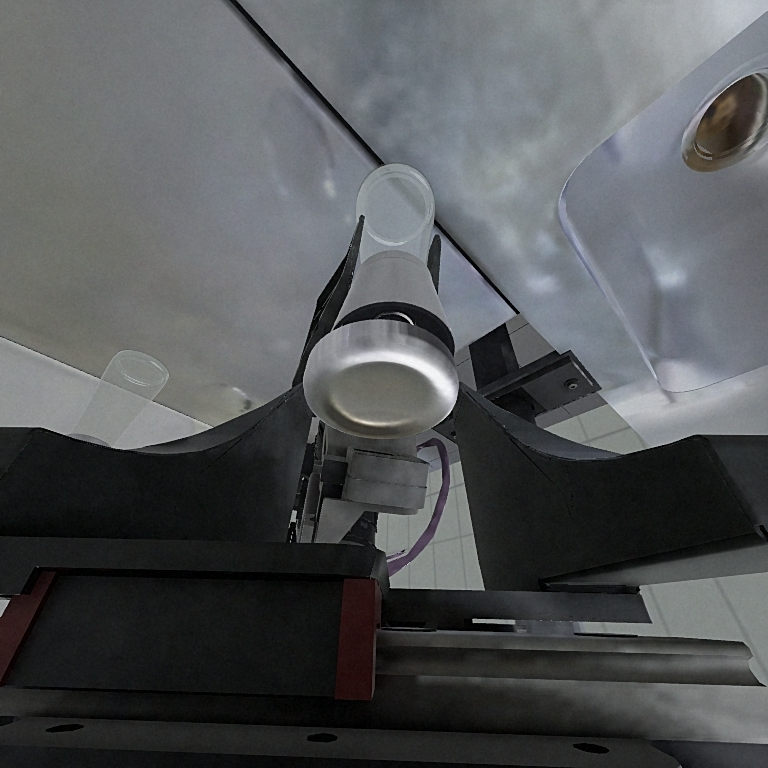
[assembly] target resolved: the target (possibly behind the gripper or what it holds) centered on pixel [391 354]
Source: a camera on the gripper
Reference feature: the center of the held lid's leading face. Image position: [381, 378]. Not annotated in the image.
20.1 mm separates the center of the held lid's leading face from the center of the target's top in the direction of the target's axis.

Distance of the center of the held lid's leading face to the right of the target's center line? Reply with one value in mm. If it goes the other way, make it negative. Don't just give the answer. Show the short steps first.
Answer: Leading end at [381, 378], target at [391, 354]
Gap along the axis ≈ 20.1 mm
Pushed straight on, it lands at [382, 346]
Its miss has a component of 8.6 px to the left
Scale that way ≈ 2.07 px/mm
Offset = 8.6 / 2.07 = 4.2 mm
Answer: -4.2

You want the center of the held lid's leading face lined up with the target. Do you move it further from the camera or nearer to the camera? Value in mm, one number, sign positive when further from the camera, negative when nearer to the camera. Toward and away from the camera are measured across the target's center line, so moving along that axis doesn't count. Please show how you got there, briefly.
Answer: Leading end at [381, 378], target at [391, 354]
Gap along the axis ≈ 20.1 mm
Pushed straight on, it lands at [382, 346]
Its miss has a component of 7.0 px nearer to the camera
Scale that way ≈ 1.51 px/mm
Offset = 7.0 / 1.51 = 4.6 mm
Answer: +4.6

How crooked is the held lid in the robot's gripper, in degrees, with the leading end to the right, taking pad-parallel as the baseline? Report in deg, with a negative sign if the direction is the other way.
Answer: -1
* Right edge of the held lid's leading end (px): [454, 380]
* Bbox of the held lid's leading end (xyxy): [306, 319, 455, 420]
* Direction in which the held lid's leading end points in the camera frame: [0.02, -0.76, 0.65]
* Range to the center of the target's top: 16.4 cm
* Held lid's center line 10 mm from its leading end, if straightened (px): [380, 396]
